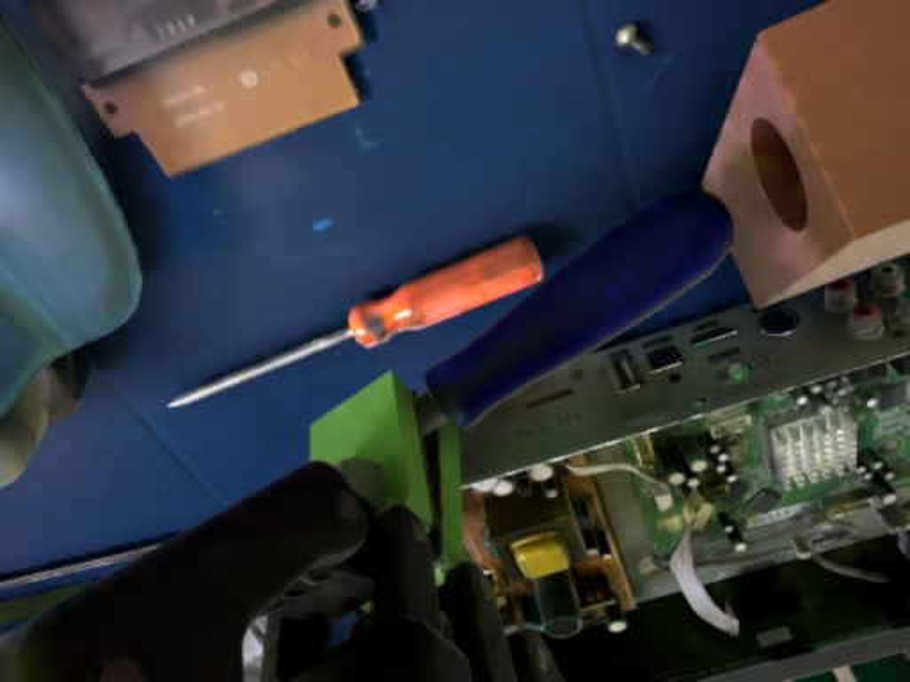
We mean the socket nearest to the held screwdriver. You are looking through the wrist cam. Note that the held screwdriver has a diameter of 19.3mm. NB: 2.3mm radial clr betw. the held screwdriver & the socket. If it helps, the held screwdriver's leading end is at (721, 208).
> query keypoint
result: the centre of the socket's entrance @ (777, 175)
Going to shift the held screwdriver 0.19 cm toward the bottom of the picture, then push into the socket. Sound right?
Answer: Not yet. That move goes the wrong way. Tilt the held screwdriver's rear end 13.5° toward the top of the picture, pivoting on its leading end. Shift the held screwdriver 0.19 cm toward the top of the picture. Then push it straight in.
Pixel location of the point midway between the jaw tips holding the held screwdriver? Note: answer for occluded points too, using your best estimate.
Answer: (377, 427)
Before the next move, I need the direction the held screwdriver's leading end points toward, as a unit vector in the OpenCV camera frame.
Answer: [0.81, -0.57, -0.15]
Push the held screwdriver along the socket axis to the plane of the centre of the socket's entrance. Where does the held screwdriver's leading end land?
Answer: (781, 184)
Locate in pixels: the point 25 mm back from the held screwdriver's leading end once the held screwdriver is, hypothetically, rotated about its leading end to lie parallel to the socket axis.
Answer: (603, 256)
